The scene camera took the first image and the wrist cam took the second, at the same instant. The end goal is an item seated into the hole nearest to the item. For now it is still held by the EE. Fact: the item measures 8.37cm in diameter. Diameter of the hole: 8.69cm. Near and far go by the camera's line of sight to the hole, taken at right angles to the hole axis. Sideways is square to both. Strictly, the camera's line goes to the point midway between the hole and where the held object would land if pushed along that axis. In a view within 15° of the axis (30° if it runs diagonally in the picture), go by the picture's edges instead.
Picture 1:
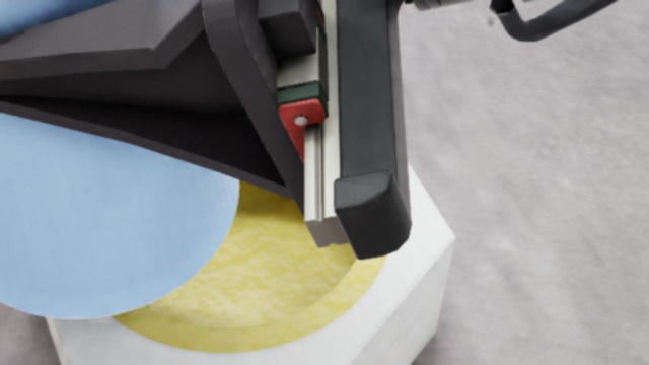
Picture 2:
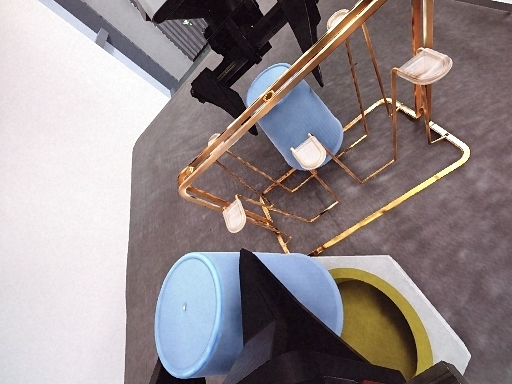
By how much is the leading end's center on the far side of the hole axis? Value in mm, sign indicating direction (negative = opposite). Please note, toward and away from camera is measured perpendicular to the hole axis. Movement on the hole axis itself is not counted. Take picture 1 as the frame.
-11
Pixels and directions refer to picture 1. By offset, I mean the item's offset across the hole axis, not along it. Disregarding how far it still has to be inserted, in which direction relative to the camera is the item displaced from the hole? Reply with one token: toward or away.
toward
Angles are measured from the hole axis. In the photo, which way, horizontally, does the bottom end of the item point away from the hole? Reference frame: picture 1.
Right
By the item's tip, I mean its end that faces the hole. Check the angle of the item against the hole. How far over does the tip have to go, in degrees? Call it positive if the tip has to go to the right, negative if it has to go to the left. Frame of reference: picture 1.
-2°
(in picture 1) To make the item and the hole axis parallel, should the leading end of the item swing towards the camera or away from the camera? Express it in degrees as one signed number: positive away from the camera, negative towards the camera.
-3
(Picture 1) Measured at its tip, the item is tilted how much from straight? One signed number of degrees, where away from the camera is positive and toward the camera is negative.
+3°
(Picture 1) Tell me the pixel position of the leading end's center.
[93, 193]
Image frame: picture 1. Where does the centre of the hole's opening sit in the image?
[229, 211]
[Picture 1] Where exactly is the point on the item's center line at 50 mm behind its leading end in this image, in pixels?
[62, 75]
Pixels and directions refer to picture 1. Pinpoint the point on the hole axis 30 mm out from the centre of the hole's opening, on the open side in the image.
[227, 148]
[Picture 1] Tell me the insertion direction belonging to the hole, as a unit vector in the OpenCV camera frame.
[-0.04, 0.64, 0.77]
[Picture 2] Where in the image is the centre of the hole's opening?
[351, 335]
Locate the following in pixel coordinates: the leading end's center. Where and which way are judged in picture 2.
[293, 304]
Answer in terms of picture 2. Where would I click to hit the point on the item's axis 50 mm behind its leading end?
[255, 305]
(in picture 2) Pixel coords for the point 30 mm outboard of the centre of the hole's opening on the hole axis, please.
[339, 340]
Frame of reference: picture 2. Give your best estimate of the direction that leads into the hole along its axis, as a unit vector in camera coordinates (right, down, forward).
[0.60, 0.35, 0.72]
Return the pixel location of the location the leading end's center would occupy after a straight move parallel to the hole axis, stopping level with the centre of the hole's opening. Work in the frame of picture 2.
[308, 303]
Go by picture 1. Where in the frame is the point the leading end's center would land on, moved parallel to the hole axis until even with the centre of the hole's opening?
[104, 253]
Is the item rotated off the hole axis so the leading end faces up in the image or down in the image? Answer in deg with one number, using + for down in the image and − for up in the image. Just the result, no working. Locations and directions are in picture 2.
1
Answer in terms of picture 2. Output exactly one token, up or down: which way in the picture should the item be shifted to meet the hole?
down
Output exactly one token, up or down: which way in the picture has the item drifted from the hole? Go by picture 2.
up
